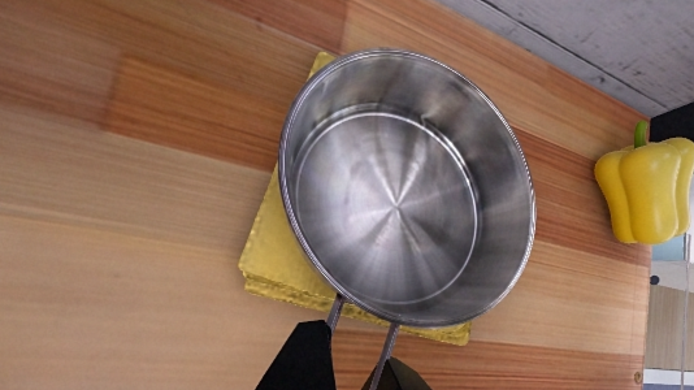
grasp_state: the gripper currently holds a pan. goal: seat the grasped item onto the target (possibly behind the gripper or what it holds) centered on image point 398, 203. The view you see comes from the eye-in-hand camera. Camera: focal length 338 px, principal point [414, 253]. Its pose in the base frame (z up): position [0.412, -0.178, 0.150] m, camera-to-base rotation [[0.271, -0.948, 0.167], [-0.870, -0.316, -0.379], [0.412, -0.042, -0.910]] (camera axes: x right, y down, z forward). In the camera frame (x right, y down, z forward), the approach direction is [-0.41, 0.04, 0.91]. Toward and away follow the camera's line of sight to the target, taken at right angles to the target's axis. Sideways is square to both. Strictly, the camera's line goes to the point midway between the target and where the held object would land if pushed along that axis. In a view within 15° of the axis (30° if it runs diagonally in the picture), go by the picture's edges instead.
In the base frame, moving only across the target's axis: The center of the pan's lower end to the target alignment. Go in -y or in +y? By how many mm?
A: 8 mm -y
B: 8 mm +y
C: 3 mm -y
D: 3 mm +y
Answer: C

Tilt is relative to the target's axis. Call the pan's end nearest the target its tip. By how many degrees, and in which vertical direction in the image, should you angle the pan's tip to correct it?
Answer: 4° up

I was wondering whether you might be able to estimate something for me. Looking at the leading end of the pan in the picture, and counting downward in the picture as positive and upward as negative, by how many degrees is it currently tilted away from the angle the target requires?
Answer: +4°

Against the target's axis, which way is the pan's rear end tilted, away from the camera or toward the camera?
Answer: Away

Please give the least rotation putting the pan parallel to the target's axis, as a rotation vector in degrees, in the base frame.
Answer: [-1, -7, 0]

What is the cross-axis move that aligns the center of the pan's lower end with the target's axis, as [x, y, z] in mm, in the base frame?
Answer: [4.5, -3.3, 0.0]

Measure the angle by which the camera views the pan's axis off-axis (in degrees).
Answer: 30 deg

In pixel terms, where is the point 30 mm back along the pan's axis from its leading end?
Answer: [431, 182]

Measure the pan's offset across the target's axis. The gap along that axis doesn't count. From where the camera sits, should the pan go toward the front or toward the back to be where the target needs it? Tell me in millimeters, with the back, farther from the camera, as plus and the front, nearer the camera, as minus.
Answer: +6 mm

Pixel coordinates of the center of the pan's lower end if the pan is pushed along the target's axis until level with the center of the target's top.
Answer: [389, 209]

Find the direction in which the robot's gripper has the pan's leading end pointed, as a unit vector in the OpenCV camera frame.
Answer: [-0.46, 0.16, 0.88]

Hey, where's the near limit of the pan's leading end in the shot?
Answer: [300, 251]

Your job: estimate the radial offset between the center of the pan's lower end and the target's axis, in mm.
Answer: 6 mm
